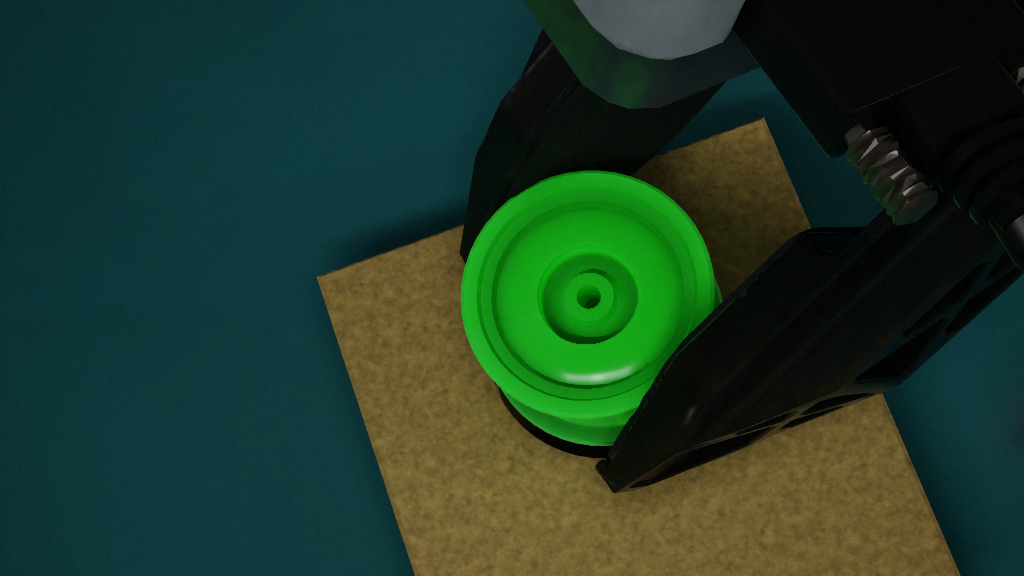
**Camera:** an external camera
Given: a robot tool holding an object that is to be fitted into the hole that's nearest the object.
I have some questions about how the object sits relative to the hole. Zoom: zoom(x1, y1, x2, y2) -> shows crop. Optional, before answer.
zoom(390, 110, 850, 570)
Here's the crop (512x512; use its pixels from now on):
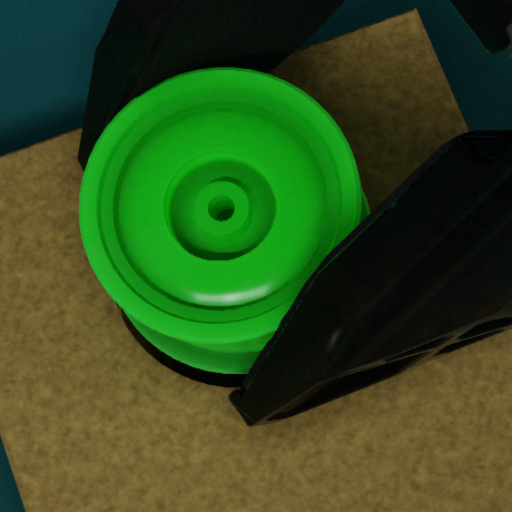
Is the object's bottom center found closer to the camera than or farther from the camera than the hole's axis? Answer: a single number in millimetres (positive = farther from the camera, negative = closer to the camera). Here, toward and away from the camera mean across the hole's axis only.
-0.5
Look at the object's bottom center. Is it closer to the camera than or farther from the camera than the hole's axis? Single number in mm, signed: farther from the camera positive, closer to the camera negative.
-0.5
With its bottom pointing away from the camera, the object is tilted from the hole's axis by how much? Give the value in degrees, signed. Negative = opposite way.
+6
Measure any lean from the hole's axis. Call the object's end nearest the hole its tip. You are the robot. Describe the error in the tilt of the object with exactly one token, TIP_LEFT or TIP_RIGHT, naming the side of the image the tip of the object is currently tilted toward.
TIP_RIGHT
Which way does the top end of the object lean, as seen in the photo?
Left
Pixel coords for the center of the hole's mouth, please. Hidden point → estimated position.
(242, 259)
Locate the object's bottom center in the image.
(239, 242)
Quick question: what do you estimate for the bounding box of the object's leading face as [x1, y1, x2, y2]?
[108, 114, 373, 374]
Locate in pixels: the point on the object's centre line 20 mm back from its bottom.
(218, 203)
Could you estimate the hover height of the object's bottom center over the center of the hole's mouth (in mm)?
7.5 mm
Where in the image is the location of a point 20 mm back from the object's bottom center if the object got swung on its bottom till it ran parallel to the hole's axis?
(227, 184)
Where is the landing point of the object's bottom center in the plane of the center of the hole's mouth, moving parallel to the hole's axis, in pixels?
(243, 263)
